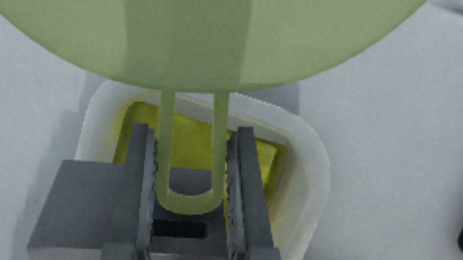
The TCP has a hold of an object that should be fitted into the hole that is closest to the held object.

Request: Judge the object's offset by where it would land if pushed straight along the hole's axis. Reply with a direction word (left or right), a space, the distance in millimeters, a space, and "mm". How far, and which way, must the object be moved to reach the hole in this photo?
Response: left 4.7 mm
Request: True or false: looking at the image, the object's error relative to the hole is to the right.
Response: True
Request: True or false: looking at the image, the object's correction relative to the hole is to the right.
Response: False
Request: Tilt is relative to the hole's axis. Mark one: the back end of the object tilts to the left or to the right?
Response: left
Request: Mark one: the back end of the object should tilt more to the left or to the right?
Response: right
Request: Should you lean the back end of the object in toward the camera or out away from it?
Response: away
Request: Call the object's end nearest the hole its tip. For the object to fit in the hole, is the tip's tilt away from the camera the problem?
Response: Yes
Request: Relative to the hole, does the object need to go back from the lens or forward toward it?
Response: Forward toward the lens, 8.6 mm.
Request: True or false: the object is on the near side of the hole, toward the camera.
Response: False
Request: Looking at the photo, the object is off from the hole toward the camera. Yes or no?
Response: No
